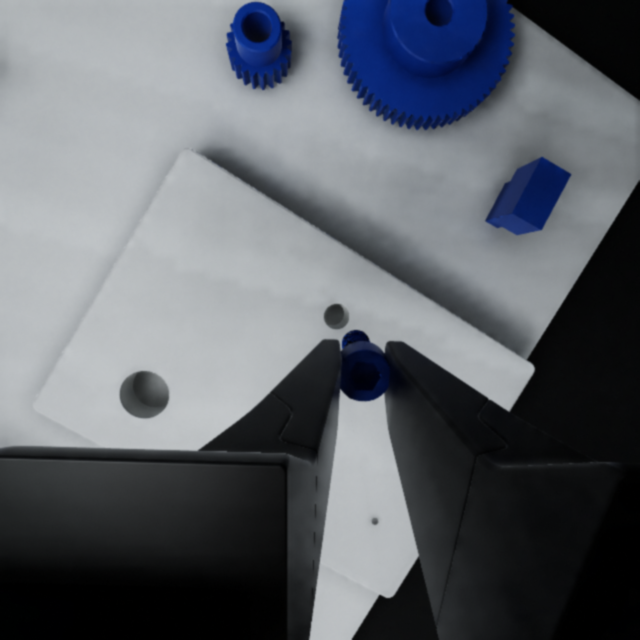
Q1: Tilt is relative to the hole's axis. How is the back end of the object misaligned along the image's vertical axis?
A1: Tilted down
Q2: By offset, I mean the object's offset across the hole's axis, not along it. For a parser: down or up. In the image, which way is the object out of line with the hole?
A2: down
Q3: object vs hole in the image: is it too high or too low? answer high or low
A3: low
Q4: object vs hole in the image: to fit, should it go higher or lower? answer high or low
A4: high
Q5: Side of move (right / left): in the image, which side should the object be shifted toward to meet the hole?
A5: Left
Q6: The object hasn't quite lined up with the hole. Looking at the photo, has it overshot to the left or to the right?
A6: It has overshot to the right.
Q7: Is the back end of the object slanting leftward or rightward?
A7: It slants leftward.
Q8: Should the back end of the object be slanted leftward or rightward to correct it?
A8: It should be slanted rightward.
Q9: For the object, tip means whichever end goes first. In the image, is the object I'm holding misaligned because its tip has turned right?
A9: Yes
